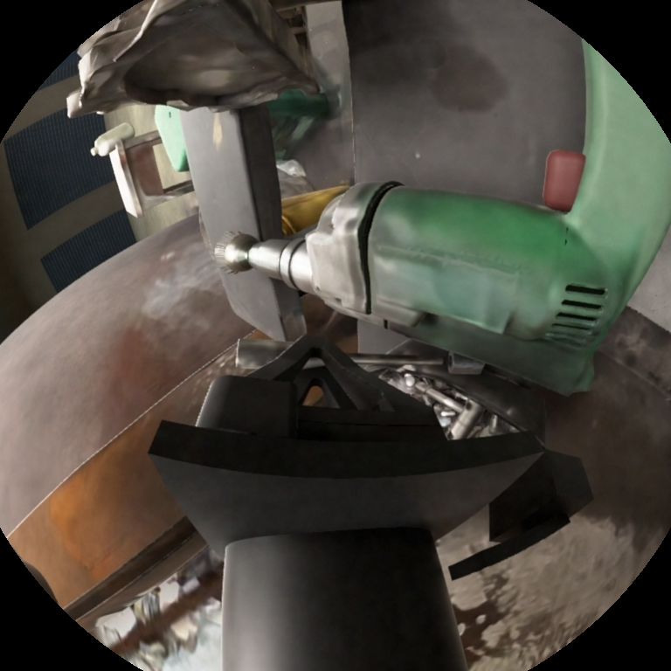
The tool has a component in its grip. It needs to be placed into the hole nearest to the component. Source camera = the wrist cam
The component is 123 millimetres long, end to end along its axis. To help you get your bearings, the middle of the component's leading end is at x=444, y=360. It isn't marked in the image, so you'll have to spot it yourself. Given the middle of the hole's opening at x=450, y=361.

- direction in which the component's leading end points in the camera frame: [0.96, 0.06, 0.26]
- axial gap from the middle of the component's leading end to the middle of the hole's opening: 4.0 mm
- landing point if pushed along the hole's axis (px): x=450, y=360

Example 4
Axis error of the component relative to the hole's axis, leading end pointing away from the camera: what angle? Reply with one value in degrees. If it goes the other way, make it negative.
26

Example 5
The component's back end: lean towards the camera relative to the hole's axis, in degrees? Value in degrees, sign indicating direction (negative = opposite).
26

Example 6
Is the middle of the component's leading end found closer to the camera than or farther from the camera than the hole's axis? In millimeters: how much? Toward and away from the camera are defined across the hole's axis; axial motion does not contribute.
Hard to tell from this view: probably between 6.0 mm closer and 6.0 mm farther. A closer look or another angle would help.
